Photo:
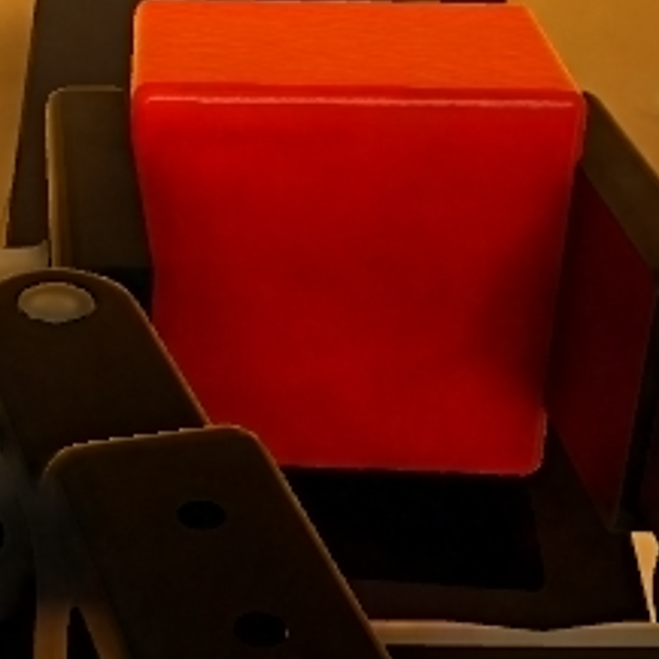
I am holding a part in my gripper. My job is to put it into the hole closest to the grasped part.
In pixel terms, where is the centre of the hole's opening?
[304, 448]

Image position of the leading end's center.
[319, 401]

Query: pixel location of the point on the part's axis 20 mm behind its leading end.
[333, 205]

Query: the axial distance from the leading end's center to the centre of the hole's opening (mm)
6.8 mm

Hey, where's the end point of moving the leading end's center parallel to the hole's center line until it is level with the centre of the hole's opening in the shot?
[310, 451]

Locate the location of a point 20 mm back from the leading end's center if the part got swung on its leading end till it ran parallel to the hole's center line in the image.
[346, 240]

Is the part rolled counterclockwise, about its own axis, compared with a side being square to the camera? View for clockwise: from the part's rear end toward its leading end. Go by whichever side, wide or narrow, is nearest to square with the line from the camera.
Yes

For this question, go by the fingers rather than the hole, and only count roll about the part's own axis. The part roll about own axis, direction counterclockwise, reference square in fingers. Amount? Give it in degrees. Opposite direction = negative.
-4

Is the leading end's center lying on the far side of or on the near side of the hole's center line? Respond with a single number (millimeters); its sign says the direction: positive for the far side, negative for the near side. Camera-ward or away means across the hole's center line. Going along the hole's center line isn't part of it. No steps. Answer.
-0.2

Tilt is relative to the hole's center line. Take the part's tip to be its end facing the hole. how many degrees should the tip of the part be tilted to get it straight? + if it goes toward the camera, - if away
-16°

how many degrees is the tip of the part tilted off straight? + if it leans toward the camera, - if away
+16°

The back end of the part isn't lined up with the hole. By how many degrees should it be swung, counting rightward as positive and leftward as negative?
+5°

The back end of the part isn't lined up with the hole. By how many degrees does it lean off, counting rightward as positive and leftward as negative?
-5°
